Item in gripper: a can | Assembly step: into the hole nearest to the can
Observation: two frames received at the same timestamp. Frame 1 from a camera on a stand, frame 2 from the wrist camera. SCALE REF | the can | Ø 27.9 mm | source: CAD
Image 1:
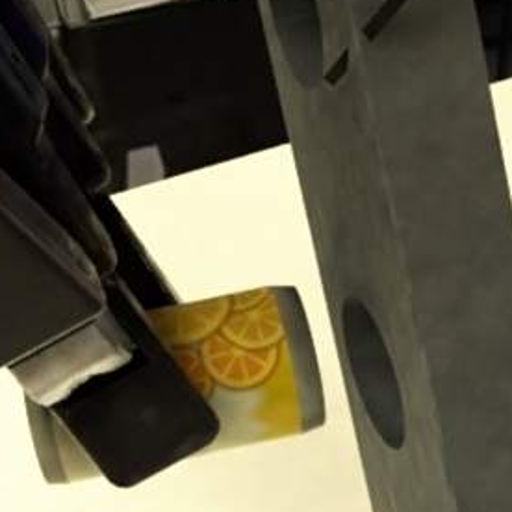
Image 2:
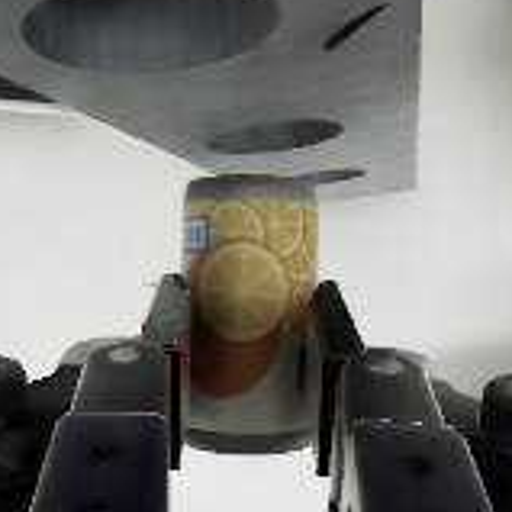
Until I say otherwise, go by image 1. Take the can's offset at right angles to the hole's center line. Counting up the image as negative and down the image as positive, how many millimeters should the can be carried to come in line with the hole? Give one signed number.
+6 mm
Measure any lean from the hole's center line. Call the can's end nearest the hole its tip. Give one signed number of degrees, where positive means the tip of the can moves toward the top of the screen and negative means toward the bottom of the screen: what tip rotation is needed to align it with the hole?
5
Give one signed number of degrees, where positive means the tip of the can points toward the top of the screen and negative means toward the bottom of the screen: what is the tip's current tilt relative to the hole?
-5
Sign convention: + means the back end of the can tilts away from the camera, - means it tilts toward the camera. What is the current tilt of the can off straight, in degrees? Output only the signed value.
+6
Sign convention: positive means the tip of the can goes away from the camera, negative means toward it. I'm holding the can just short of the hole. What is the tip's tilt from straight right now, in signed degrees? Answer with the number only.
-6
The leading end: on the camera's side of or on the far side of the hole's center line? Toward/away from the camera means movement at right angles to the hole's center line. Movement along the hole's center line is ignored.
Far side
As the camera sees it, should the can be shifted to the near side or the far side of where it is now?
the near side
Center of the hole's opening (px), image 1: (372, 372)
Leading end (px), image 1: (309, 354)
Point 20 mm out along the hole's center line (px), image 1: (267, 403)
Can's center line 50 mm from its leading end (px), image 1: (41, 410)
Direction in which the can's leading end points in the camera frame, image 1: [0.98, -0.20, 0.03]
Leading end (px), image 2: (250, 185)
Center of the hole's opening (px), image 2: (274, 138)
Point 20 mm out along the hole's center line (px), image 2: (285, 234)
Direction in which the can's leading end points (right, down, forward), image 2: [0.02, -1.00, 0.05]
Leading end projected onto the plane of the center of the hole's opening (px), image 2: (245, 138)
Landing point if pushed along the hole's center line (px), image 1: (357, 340)
